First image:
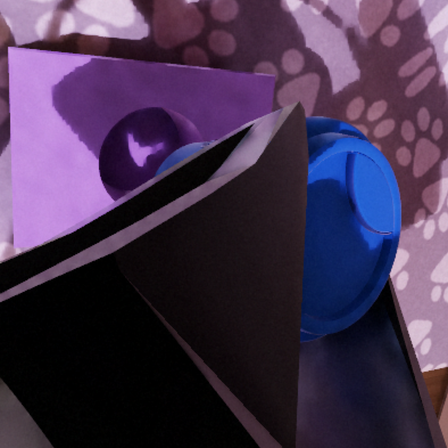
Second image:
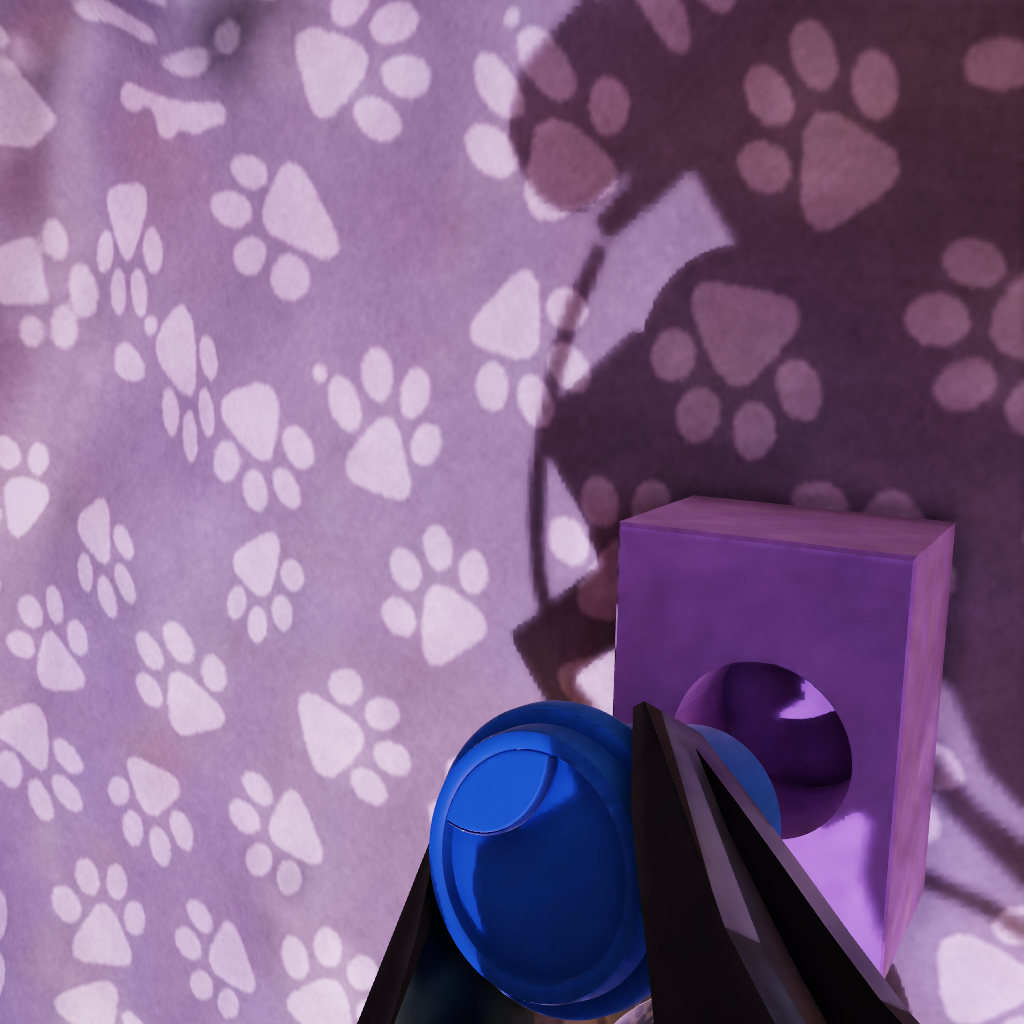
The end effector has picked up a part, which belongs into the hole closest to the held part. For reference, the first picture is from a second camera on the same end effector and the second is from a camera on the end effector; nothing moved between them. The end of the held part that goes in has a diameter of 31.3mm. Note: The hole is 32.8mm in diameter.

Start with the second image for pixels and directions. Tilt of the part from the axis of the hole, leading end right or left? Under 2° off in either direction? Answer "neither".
right

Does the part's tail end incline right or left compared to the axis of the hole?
left

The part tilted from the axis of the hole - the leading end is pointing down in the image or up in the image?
down

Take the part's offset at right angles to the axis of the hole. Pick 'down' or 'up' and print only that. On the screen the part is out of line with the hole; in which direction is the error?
up

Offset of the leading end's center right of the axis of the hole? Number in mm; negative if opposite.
+1.6

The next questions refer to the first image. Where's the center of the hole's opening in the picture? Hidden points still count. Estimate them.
[155, 162]

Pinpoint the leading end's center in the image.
[197, 199]

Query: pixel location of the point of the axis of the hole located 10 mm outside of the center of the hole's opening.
[165, 170]

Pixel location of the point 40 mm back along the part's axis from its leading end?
[323, 231]

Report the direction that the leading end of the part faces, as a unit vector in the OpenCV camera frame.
[-0.63, -0.11, 0.77]

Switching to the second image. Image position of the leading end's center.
[701, 813]

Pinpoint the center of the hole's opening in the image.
[758, 750]

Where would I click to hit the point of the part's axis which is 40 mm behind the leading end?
[549, 858]

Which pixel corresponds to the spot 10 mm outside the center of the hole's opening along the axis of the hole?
[739, 769]

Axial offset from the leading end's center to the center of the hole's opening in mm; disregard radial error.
32.5 mm

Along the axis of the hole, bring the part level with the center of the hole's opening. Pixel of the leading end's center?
[767, 745]

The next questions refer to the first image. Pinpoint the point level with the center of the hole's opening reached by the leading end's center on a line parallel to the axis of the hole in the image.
[159, 167]

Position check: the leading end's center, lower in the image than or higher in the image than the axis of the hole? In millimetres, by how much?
lower, 1.7 mm
